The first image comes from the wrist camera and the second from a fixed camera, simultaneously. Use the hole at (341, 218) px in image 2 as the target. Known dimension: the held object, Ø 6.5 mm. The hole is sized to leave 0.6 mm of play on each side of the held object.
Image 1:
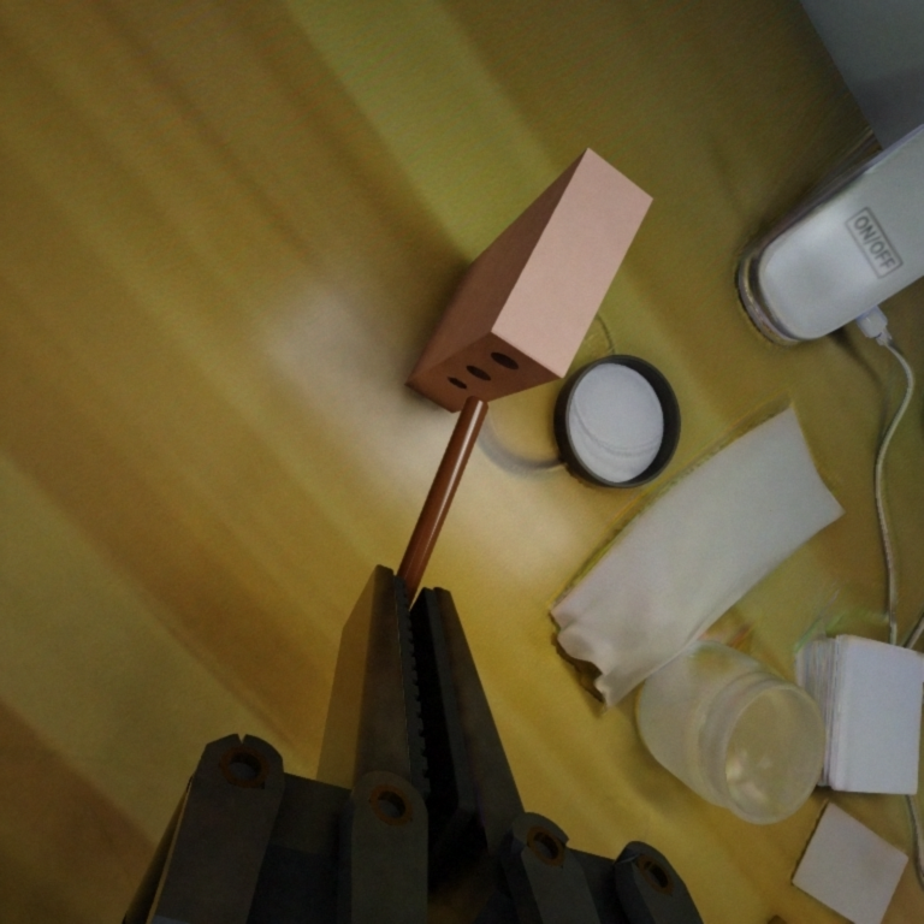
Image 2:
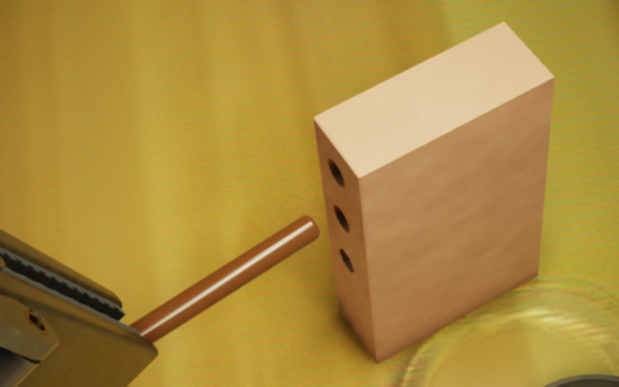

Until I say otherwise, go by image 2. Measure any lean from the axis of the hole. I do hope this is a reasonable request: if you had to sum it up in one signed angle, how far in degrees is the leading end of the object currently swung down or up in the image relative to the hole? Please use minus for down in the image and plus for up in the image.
+5°
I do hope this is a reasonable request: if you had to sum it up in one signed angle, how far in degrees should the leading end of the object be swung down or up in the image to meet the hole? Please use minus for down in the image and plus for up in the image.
-5°
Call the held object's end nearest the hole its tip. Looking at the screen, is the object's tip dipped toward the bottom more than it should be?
No
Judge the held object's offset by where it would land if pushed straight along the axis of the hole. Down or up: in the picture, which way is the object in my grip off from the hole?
up
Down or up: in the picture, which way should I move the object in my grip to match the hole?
down
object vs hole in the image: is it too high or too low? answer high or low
high
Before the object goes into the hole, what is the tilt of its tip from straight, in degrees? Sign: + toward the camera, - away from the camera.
-4°
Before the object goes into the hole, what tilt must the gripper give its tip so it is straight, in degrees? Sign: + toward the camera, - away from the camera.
+4°
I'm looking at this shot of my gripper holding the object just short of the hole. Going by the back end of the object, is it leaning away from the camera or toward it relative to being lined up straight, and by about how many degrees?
Toward the camera, 4°
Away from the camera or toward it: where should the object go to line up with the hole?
Away from it
